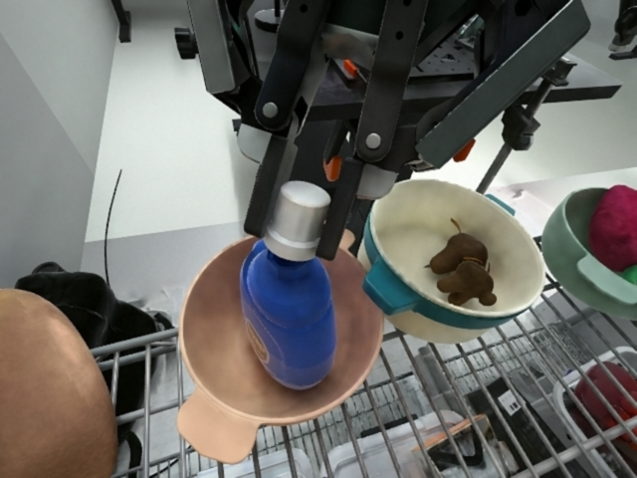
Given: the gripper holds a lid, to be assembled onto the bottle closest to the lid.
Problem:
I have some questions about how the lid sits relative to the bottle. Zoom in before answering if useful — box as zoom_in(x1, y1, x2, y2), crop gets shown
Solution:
zoom_in(230, 160, 380, 310)
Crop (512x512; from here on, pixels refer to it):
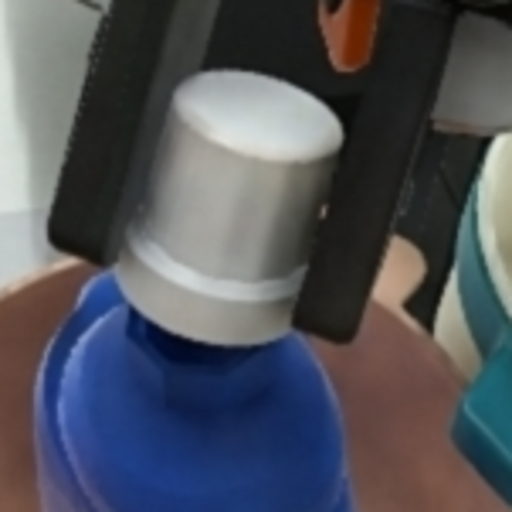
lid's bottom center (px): (213,280)
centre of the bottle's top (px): (201,312)
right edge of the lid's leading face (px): (309,297)
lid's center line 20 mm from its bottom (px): (252,139)
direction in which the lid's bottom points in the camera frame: [-0.27, 0.79, 0.55]
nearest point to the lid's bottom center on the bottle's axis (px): (200,275)
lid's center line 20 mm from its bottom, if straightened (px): (213,166)
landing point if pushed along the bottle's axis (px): (213,317)
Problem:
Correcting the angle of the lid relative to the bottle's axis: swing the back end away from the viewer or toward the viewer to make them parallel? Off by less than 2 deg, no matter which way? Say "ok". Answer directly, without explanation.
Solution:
toward
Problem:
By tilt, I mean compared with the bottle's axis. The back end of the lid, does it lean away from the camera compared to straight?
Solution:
Yes
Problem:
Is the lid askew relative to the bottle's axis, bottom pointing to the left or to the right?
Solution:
left
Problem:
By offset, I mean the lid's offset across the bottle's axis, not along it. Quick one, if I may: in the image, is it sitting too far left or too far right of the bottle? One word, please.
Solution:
right
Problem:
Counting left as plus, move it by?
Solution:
1.5 mm
